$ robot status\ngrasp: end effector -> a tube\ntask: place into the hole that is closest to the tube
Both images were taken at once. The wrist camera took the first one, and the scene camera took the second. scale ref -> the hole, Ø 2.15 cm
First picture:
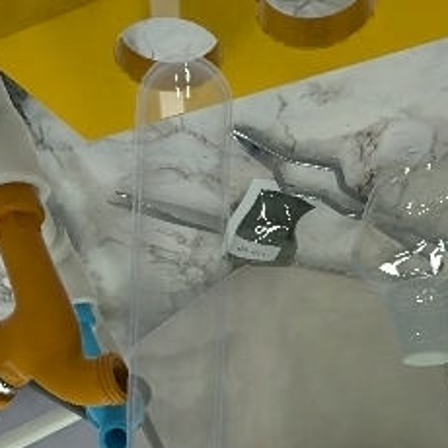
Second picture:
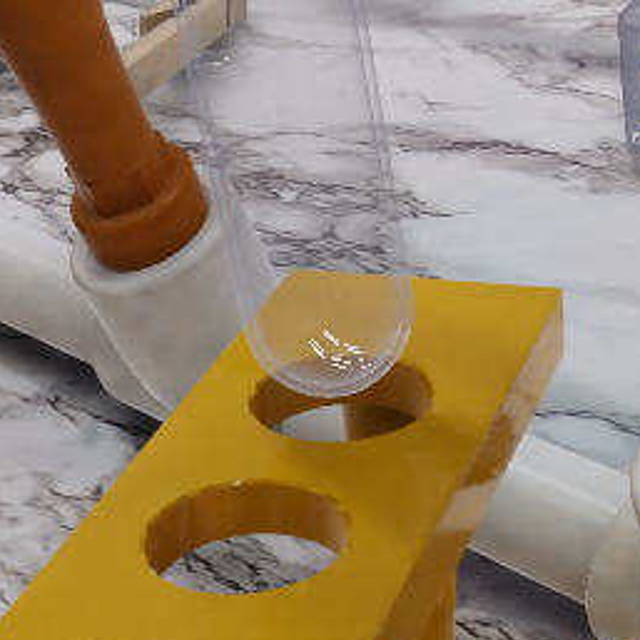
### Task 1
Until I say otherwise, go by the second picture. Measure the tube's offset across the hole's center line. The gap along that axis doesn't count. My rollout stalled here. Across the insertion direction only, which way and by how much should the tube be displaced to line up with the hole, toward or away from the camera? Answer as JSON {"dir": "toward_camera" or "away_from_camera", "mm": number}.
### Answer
{"dir": "away_from_camera", "mm": 5.9}
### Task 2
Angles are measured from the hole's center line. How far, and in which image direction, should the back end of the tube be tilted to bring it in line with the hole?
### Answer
7° to the right
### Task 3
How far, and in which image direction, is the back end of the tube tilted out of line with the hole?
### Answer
7° to the left
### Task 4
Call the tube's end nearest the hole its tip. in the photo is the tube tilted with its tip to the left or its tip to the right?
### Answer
right
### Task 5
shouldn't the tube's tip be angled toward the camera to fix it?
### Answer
no
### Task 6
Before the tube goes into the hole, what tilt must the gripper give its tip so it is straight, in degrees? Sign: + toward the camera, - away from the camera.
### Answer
-11°
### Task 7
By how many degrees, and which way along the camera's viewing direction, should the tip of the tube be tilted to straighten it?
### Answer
11° away from the camera
